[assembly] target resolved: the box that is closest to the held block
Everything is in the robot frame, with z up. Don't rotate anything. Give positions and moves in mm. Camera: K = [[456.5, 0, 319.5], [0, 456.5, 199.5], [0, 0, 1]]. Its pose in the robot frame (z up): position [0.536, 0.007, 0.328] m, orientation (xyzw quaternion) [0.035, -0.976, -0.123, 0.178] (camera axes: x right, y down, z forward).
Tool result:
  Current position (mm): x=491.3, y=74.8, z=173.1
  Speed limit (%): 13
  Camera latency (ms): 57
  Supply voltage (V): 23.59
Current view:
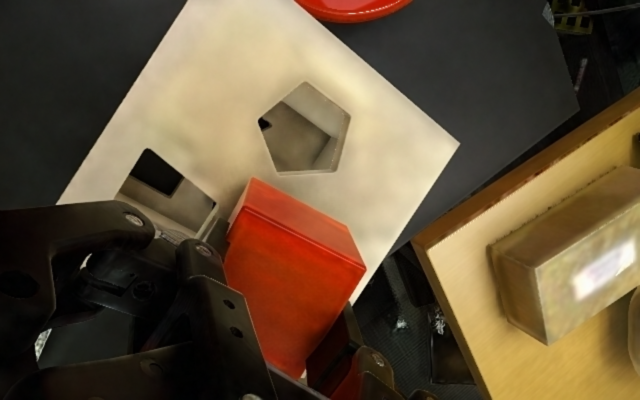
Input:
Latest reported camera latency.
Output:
57 ms

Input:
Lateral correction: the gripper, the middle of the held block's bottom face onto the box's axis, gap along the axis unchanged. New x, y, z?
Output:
x=491.8, y=53.5, z=173.1
